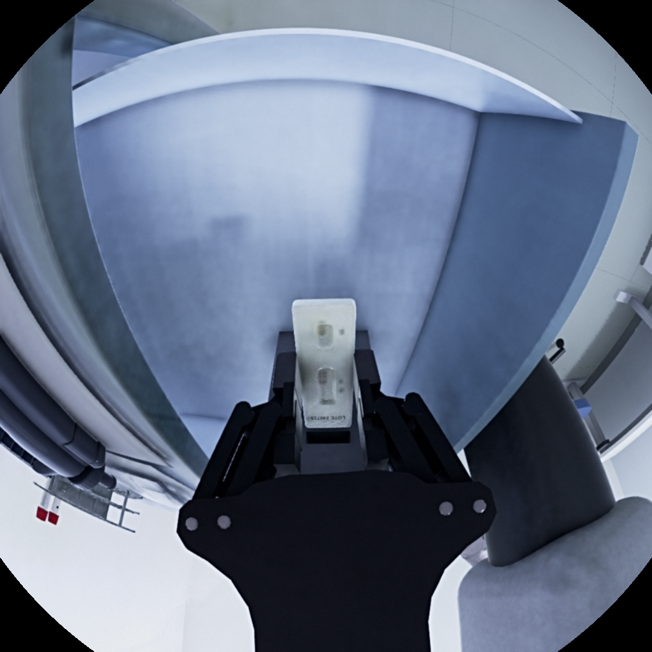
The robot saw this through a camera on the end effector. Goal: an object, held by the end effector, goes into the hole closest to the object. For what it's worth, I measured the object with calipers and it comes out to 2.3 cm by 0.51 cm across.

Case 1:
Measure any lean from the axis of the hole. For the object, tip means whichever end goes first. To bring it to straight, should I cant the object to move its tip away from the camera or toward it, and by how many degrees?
Tip away from the camera, 10°

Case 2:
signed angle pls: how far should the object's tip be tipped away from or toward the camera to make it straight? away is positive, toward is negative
+10°

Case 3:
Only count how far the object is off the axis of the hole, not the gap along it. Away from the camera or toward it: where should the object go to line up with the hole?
Away from it
